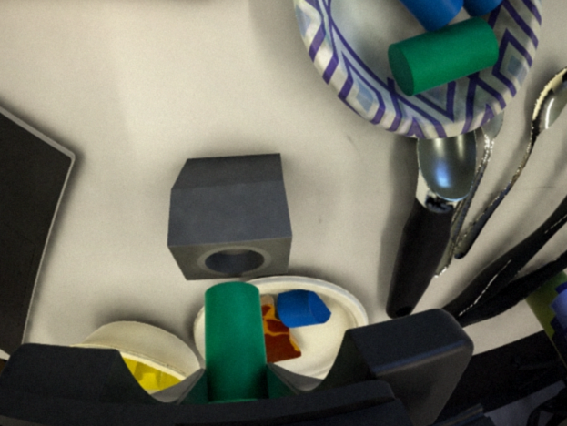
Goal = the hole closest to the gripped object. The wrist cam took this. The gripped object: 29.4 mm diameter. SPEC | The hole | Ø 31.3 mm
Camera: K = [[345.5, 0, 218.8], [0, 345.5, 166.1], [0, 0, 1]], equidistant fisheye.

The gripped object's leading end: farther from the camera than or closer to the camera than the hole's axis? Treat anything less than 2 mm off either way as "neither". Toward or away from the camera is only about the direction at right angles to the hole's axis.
Farther
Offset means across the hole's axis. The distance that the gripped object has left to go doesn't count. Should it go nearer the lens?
Yes
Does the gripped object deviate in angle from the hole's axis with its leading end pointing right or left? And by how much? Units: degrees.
Left, 1°
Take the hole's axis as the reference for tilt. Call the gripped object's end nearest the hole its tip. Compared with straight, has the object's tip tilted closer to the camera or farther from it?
Farther from the camera.
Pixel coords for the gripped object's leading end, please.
(231, 293)
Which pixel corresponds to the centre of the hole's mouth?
(234, 262)
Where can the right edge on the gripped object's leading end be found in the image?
(259, 291)
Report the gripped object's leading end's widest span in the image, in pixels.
55 px
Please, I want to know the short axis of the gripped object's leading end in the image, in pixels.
23 px
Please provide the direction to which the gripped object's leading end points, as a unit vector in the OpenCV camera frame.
[-0.03, -0.69, 0.73]
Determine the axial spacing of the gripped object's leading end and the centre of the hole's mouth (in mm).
14 mm
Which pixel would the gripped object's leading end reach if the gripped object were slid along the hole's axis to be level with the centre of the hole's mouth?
(230, 270)
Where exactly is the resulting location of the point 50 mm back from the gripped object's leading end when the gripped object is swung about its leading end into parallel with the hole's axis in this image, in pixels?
(235, 386)
